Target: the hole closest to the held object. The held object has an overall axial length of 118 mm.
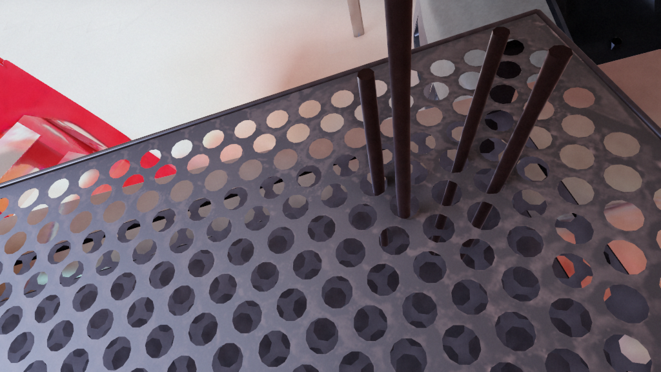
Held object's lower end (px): (404, 213)
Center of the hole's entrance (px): (404, 204)
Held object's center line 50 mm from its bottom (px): (402, 72)
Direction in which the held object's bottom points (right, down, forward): [0.19, 0.47, 0.86]
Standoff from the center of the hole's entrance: 1 mm
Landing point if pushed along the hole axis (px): (404, 214)

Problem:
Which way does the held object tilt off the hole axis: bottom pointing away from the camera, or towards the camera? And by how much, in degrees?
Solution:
Away, 2°

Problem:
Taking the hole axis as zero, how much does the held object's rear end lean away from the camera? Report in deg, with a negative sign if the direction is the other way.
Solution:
-2

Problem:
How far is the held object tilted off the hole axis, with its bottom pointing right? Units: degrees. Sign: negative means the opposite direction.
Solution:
0

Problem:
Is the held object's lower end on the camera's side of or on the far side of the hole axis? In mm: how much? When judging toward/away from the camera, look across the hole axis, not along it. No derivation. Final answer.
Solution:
Camera's side, 3 mm
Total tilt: 2°
